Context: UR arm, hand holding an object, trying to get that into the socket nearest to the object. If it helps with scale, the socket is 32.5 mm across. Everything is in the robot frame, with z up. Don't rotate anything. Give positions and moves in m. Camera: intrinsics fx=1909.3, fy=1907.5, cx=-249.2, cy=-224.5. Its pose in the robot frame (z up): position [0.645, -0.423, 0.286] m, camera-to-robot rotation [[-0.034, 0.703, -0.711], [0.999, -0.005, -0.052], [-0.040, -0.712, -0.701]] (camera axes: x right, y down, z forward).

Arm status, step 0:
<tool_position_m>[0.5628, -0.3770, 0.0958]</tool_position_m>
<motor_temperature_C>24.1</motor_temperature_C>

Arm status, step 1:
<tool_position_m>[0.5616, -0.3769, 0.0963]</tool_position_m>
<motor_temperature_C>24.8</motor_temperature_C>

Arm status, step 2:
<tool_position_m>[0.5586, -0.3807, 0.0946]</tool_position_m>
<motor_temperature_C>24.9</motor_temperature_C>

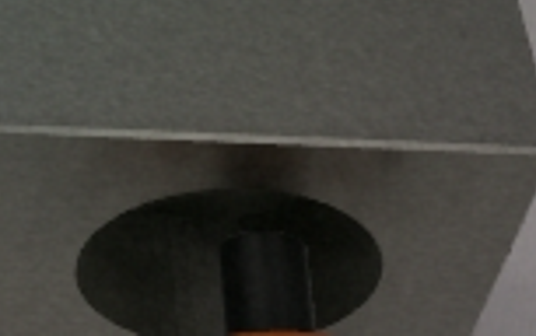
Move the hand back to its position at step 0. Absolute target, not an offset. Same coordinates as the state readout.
[0.5628, -0.3770, 0.0958]
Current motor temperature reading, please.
24.9 C
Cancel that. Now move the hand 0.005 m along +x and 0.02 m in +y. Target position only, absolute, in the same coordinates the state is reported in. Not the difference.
[0.5636, -0.3607, 0.0946]
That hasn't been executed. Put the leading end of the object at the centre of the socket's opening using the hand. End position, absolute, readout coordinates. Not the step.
[0.5571, -0.3829, 0.0863]
